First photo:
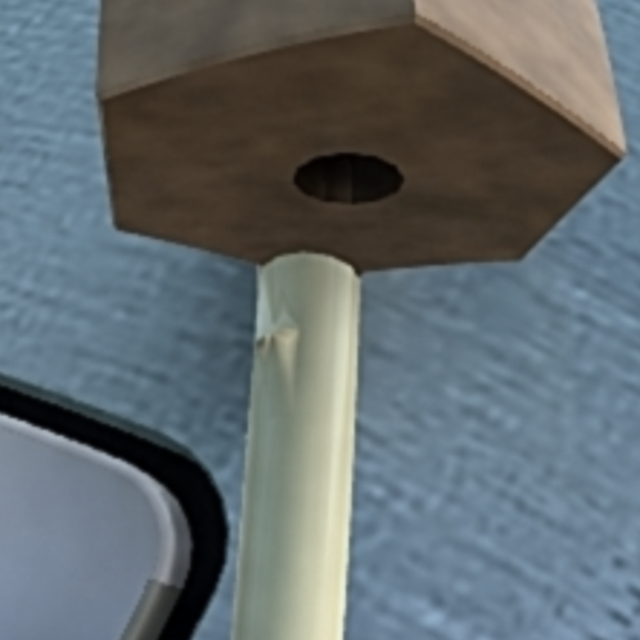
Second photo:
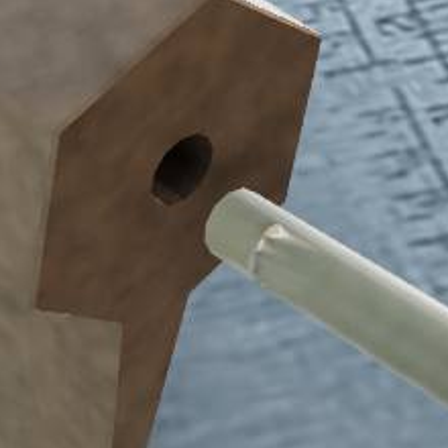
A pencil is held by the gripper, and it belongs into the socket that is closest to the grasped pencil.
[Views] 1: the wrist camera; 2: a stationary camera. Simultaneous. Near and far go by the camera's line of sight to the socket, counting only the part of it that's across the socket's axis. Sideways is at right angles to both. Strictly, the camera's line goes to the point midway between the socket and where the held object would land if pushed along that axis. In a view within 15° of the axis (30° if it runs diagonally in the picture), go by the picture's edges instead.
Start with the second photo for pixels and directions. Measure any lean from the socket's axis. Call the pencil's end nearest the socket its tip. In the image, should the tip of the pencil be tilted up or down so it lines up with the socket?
up

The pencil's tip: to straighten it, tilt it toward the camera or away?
Toward, by 10°.

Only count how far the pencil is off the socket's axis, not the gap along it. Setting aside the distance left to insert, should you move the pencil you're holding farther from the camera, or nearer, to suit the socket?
Farther

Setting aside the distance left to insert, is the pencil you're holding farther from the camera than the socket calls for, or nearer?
Nearer

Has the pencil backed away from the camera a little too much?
No
